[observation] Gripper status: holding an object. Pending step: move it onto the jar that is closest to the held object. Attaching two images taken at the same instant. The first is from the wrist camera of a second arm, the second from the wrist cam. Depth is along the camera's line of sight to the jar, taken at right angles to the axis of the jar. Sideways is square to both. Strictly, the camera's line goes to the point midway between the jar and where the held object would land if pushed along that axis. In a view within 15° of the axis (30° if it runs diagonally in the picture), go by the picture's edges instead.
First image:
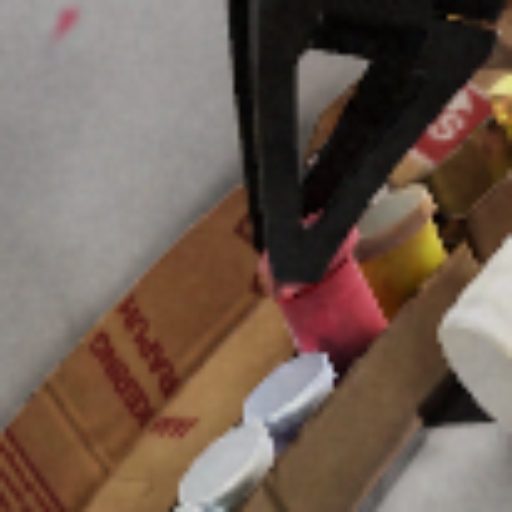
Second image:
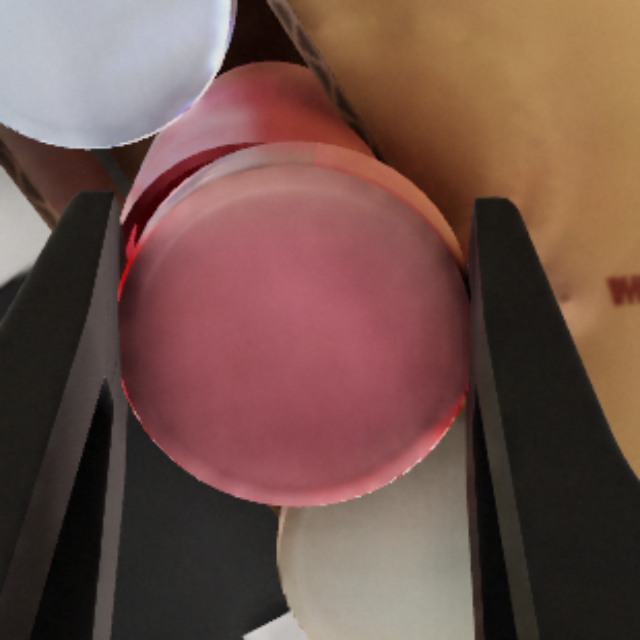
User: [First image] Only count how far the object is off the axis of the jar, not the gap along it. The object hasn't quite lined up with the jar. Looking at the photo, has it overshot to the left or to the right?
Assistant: It has overshot to the right.
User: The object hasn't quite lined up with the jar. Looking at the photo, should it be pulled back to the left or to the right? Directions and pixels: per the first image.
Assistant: It should be pulled back to the left.
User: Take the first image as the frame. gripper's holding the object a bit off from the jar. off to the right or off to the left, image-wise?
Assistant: to the right
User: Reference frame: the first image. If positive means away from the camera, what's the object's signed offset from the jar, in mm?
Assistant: +4.1 mm
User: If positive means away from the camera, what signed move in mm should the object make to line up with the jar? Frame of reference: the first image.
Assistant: -4.1 mm
